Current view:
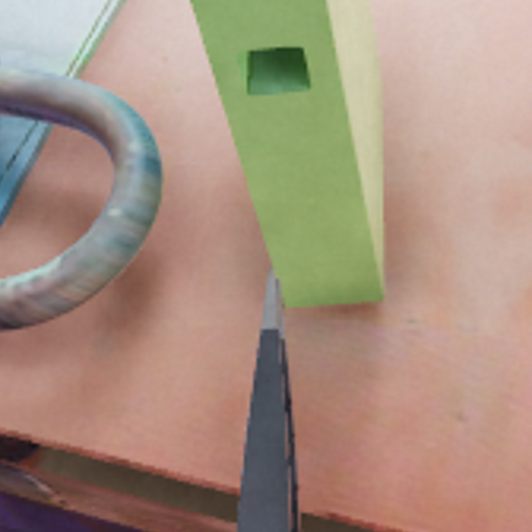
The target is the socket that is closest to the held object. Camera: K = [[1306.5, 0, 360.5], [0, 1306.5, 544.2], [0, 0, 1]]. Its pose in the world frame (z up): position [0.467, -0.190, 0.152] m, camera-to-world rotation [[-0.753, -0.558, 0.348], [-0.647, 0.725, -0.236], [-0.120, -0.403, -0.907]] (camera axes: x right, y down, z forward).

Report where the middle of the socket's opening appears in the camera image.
[274, 71]

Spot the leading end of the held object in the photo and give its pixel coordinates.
[274, 274]

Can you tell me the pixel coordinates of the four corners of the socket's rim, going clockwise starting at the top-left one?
[234, 51], [302, 45], [312, 90], [247, 96]

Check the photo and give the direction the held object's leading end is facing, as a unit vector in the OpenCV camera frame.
[0.00, -0.95, 0.33]

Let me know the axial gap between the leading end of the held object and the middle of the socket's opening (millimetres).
25

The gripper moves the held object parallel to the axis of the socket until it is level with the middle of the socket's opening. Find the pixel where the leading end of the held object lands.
[279, 87]

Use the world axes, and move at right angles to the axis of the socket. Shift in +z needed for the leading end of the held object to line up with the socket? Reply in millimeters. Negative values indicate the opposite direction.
+2

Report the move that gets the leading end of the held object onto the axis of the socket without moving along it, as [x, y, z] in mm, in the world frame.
[0.1, 0.1, 2.3]

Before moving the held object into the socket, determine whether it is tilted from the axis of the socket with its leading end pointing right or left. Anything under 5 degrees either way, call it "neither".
neither

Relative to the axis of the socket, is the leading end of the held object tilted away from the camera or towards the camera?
Towards

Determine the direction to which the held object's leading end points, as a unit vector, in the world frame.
[0.64, -0.76, 0.09]

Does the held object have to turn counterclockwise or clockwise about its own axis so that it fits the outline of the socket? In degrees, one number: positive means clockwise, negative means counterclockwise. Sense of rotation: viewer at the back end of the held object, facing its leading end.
+6.5

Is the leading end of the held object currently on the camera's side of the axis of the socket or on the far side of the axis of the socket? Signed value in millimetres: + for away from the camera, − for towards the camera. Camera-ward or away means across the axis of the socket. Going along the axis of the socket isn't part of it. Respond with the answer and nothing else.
+2

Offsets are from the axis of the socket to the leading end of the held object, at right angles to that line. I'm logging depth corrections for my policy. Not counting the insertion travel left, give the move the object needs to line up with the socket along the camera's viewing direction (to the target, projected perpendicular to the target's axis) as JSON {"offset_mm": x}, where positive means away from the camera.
{"offset_mm": -2}
